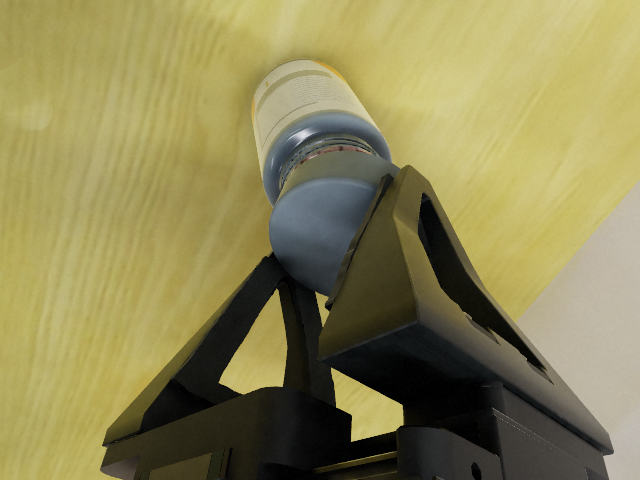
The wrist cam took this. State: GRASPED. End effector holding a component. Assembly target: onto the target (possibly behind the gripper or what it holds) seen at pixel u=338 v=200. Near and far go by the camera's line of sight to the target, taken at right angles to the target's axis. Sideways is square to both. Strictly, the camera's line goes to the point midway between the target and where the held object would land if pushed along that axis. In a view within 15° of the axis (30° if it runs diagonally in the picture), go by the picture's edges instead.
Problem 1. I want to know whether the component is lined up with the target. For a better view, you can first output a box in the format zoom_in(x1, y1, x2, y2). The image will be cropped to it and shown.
zoom_in(230, 160, 480, 410)
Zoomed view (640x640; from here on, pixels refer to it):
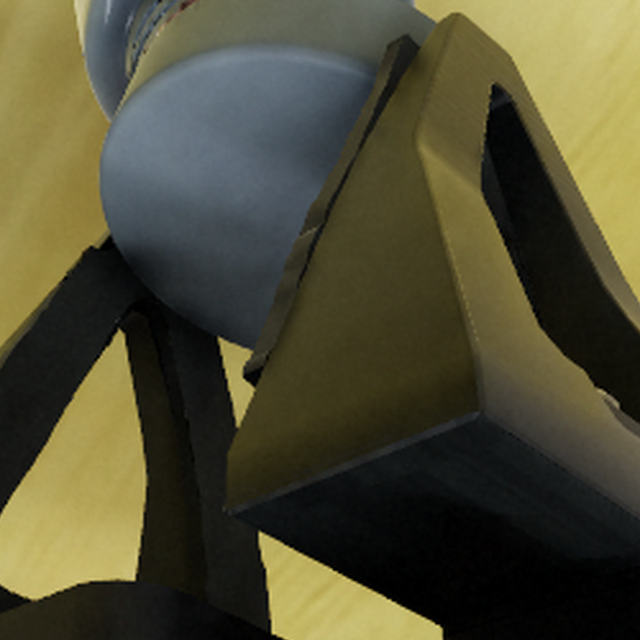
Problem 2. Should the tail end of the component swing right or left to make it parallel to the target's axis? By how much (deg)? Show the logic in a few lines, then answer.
Leading end at (315, 145)
10 mm back along its center line: (300, 192)
If it were straight, that would be at (332, 187)
The difference has a component of 31.8 px left
At about 7.97 px/mm, that's 31.8 / 7.97 = 4.0 mm
Its tail end leans asin(4.0 / 10) = 24° that way, so its leading end points right
Final answer: Right, 24 degrees
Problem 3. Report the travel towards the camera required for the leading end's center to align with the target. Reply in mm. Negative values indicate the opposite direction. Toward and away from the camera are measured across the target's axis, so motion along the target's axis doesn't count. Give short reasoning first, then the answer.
Leading end at (315, 145), target at (277, 103)
Gap along the axis ≈ 11.2 mm
Pushed straight on, it lands at (297, 102)
Its miss has a component of 7.1 px farther from the camera
Scale that way ≈ 6.09 px/mm
Offset = 7.1 / 6.09 = 1.2 mm
Final answer: 1.2
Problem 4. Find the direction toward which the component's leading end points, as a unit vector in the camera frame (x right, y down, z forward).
[0.23, -0.63, 0.74]
